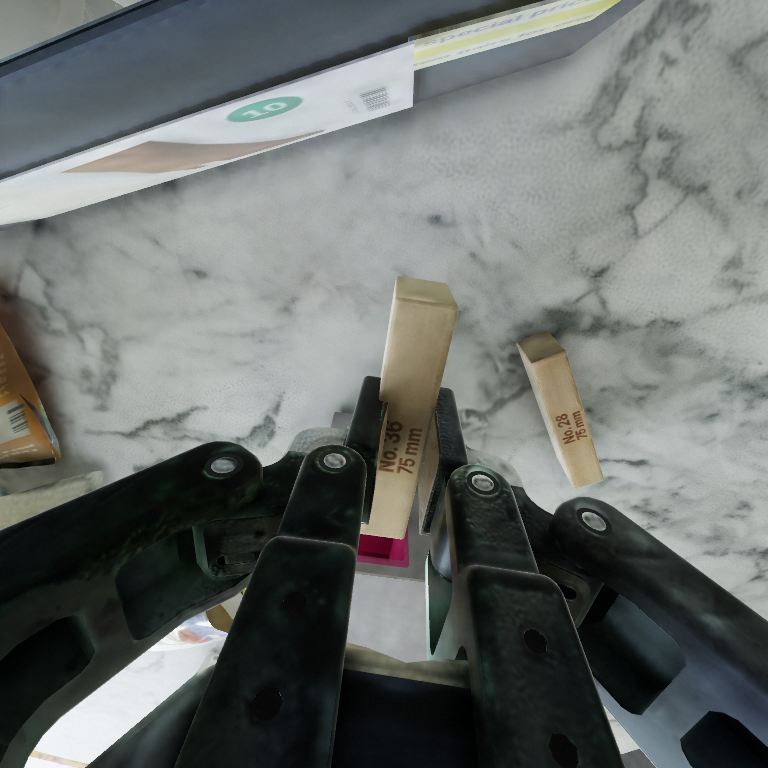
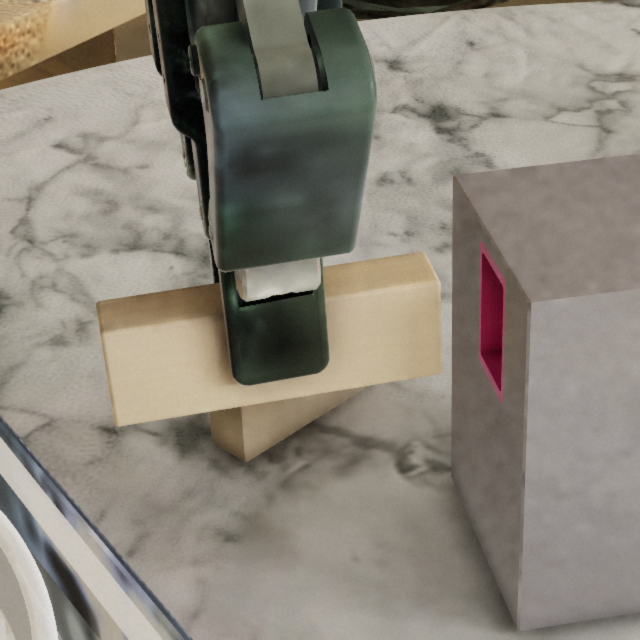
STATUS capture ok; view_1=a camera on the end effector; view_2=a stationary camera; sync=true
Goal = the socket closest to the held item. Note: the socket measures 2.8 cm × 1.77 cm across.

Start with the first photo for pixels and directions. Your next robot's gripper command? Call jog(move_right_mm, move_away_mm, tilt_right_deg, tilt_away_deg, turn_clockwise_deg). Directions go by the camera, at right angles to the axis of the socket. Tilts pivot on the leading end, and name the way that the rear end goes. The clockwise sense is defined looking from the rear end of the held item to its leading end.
jog(0.4, 5.3, 1, -1, -1)
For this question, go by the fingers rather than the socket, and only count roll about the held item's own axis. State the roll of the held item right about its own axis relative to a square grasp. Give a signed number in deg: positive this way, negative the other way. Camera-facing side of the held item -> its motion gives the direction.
+1
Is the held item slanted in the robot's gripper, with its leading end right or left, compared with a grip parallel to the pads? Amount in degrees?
0°
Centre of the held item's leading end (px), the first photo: [382, 508]
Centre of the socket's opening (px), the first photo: [380, 524]
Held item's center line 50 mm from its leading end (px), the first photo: [407, 377]
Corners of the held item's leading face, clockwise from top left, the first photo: [364, 480], [403, 485], [404, 541], [357, 534]
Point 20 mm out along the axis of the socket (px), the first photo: [388, 484]
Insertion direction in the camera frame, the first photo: [-0.15, 0.87, 0.48]
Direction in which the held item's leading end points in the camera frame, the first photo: [-0.14, 0.88, 0.45]
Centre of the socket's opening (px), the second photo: [491, 321]
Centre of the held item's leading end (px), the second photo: [434, 312]
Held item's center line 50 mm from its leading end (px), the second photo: [216, 346]
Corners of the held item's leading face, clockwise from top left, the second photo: [424, 249], [441, 280], [443, 375], [427, 341]
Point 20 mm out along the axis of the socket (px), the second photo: [406, 332]
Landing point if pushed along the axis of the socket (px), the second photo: [493, 304]
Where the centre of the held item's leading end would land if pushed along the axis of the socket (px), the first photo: [376, 535]
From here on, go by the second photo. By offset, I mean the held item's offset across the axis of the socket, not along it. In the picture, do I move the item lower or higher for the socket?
Move it lower in the picture.
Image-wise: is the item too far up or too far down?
Too far up
